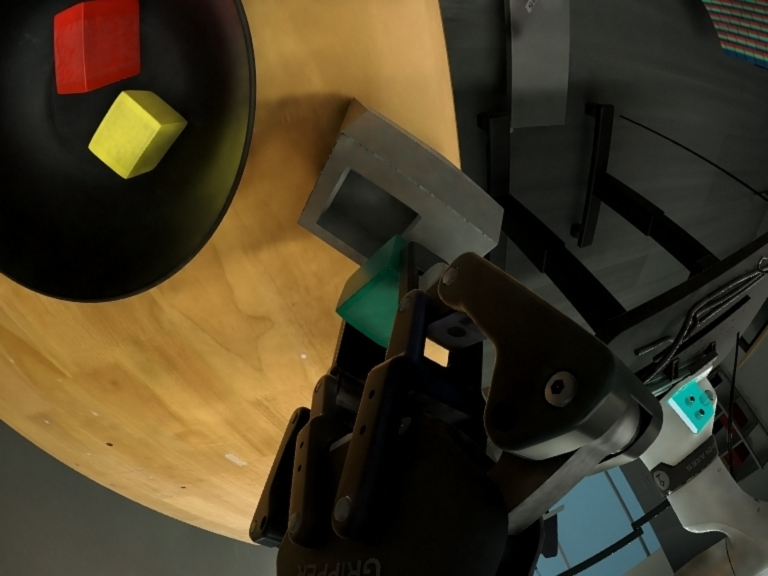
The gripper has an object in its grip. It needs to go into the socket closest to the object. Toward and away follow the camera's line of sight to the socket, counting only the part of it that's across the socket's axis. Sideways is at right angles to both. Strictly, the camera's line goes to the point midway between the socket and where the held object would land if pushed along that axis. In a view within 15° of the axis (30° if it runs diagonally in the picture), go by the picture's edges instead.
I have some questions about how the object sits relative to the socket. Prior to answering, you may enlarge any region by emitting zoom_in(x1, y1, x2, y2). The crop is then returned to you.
zoom_in(240, 110, 570, 440)
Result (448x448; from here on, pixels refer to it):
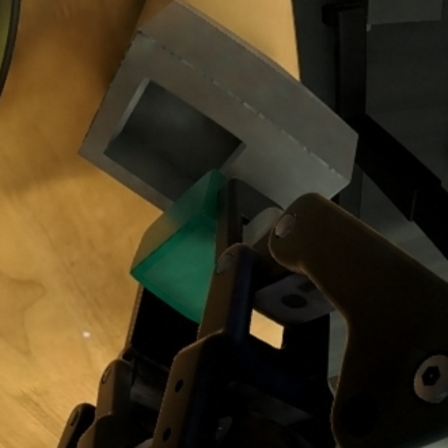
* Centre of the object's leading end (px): (214, 230)
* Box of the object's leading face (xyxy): [143, 164, 287, 287]
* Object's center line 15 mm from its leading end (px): (211, 257)
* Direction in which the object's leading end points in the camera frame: [0.11, -0.56, 0.82]
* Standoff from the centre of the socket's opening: 6.6 mm
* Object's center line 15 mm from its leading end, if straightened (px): (199, 263)
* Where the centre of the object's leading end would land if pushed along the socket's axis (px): (220, 217)
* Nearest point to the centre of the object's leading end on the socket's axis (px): (161, 161)

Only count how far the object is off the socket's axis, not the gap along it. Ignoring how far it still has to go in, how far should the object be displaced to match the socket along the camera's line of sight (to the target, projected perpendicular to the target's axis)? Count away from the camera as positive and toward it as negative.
-16.0 mm

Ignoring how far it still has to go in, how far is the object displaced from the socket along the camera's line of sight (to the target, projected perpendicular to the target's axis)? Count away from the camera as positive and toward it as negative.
+16.0 mm

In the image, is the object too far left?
No

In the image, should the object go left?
Yes

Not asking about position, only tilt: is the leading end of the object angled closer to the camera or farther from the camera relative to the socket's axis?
Farther

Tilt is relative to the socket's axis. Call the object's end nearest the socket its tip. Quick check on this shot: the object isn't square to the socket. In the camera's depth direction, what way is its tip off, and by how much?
Away from the camera, 18.0°

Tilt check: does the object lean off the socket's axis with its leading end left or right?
Left

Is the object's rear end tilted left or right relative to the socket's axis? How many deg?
7.4° right

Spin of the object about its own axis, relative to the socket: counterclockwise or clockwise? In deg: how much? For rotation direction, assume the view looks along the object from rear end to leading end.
10.5° clockwise
